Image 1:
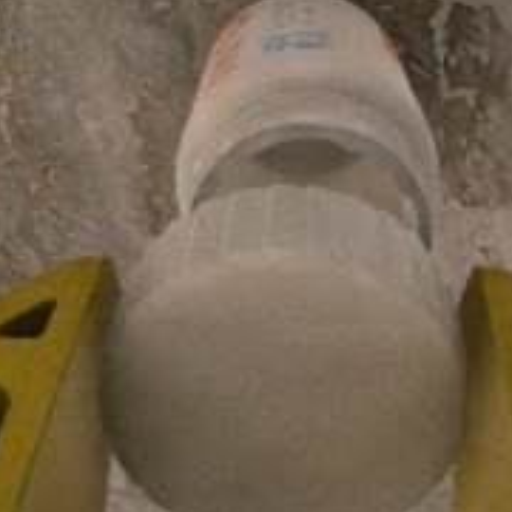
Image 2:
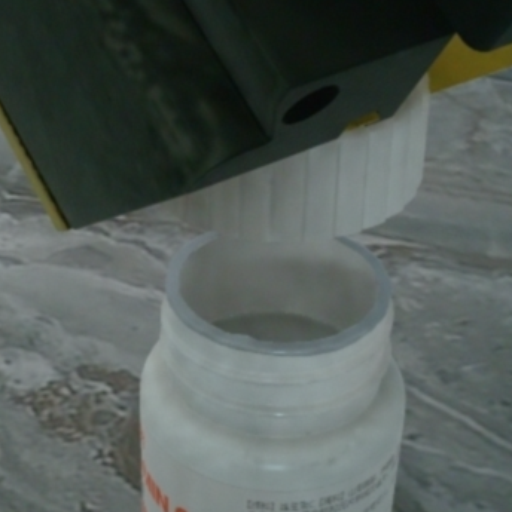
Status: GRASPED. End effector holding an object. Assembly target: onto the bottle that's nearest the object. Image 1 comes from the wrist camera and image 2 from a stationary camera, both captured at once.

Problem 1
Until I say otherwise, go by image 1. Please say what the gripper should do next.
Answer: Shift the object 3 mm to the right and 2 mm nearer to the camera. Then guide it straight on.
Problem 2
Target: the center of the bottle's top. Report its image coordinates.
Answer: (309, 241)
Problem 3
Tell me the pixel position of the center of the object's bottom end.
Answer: (287, 342)
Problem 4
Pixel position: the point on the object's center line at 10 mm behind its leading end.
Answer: (284, 390)
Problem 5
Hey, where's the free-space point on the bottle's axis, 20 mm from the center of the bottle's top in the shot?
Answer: (311, 314)
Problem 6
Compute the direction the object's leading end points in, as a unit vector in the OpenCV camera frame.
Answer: [0.14, -0.46, 0.88]
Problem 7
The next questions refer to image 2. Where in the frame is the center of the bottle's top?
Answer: (277, 280)
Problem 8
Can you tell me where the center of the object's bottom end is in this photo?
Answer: (277, 162)
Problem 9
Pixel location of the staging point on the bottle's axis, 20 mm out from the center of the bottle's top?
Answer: (283, 170)
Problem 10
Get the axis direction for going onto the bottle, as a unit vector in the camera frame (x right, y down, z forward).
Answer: [0.00, 0.85, 0.53]
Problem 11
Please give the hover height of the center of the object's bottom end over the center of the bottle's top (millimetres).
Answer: 23 mm
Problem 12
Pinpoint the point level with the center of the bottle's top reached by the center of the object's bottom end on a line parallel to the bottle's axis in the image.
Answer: (271, 292)
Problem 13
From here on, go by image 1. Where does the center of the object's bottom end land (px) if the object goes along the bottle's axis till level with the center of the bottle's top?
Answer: (289, 253)
